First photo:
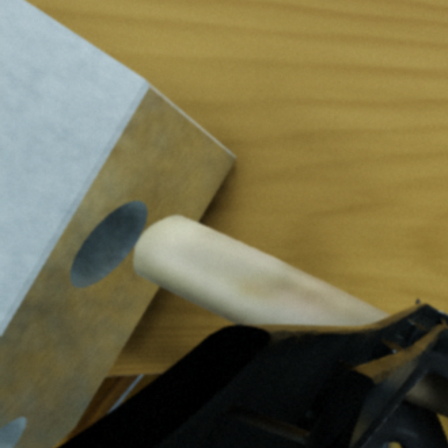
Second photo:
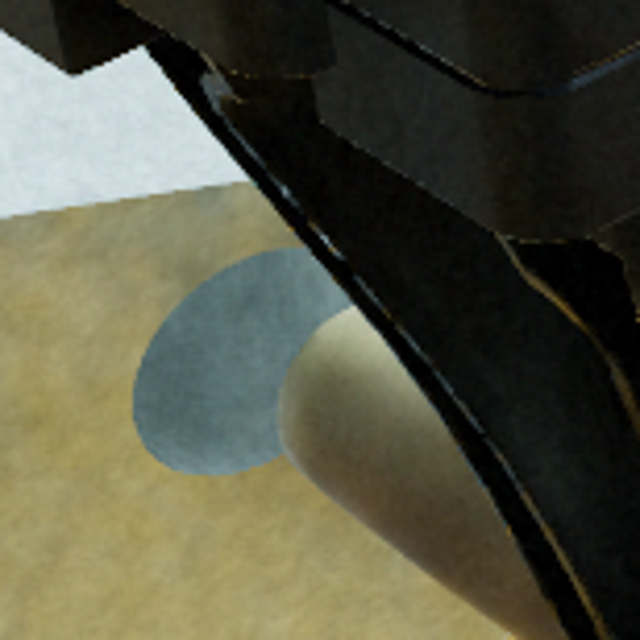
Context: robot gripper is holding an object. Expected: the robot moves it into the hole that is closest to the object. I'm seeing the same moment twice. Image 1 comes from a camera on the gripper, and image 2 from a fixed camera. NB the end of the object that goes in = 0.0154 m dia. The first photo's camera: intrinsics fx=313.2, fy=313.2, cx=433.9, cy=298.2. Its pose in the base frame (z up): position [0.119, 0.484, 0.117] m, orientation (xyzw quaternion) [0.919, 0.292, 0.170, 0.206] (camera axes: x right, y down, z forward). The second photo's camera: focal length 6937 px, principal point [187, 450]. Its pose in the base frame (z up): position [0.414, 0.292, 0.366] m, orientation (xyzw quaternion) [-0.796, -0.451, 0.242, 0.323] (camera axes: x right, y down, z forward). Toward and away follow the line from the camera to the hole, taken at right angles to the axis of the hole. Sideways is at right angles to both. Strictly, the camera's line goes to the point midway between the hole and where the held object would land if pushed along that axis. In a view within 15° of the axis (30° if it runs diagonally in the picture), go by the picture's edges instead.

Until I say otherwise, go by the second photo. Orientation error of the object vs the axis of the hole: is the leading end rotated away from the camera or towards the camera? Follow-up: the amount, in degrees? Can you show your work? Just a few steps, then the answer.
Leading end at [343, 383]
10 mm back along its center line: [427, 438]
If it were straight, that would be at [417, 465]
The difference has a component of 11.6 px towards the camera
At about 9.84 px/mm, that's 11.6 / 9.84 = 1.2 mm
Its tail end leans asin(1.2 / 10) = 7° that way, so its leading end points away from the camera
=> 7 degrees away
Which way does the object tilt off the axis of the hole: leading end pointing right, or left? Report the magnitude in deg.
10 degrees left
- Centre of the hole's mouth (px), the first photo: [112, 243]
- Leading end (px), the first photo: [153, 241]
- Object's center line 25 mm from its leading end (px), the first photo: [280, 301]
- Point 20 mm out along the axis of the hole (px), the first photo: [226, 294]
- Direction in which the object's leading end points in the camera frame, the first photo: [-0.85, -0.46, -0.24]
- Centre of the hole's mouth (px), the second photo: [253, 362]
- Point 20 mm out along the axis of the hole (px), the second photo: [399, 528]
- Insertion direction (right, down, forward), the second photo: [-0.48, -0.56, 0.68]
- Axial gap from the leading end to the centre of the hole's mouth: 5.2 mm
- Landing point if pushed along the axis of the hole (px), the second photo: [306, 341]
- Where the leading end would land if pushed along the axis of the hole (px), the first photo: [120, 225]
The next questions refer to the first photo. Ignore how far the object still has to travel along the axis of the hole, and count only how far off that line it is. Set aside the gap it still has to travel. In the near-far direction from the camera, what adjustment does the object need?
Move it farther from the camera.
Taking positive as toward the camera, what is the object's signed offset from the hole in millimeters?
+2.1 mm
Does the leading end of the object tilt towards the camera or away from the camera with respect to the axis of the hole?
Away
